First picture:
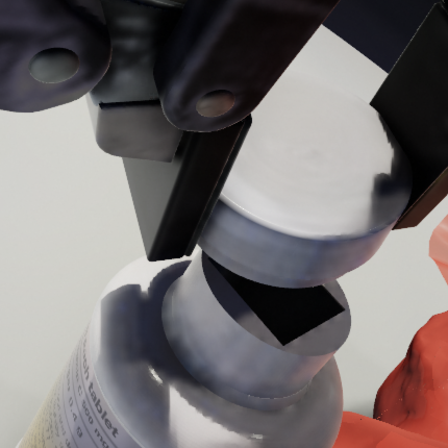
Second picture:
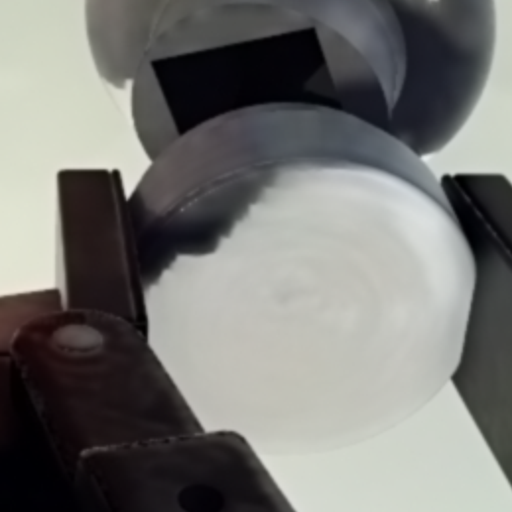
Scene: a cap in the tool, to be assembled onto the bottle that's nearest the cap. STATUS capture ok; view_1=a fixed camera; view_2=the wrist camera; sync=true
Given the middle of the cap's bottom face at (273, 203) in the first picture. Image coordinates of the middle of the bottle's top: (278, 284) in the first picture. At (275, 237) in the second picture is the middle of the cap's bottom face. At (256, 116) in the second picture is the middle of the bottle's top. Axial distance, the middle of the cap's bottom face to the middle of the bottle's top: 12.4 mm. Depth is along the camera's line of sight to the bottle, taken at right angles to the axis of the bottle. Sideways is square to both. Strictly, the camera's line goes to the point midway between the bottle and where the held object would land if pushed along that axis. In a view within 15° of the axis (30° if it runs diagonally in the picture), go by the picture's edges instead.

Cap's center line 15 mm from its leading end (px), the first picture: (299, 145)
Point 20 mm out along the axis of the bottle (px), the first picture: (335, 209)
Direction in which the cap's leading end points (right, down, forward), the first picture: [-0.22, 0.65, 0.73]
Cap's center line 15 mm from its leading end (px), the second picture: (296, 314)
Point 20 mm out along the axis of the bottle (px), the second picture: (229, 211)
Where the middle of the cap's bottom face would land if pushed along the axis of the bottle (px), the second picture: (289, 177)
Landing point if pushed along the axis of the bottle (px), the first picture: (241, 249)

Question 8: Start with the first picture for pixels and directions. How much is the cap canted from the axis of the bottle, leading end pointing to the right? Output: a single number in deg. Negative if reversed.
7.4

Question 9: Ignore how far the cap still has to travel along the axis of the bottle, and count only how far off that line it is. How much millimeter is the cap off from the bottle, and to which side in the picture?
9.3 mm to the left

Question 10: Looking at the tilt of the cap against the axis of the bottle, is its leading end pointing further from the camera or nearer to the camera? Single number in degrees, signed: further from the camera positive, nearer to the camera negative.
15.4

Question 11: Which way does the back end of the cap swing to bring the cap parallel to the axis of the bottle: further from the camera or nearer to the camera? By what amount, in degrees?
Further, 15.4°

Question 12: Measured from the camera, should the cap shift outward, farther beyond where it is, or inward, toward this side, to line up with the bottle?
Inward

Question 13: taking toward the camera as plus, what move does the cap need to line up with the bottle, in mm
+2.0 mm

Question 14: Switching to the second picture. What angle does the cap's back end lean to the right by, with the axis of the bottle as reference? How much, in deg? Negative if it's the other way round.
15.6

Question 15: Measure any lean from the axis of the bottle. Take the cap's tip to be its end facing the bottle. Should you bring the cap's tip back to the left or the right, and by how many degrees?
The right, 15.6°

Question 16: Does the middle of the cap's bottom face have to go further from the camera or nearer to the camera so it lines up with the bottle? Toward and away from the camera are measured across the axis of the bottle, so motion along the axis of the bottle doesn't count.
Nearer
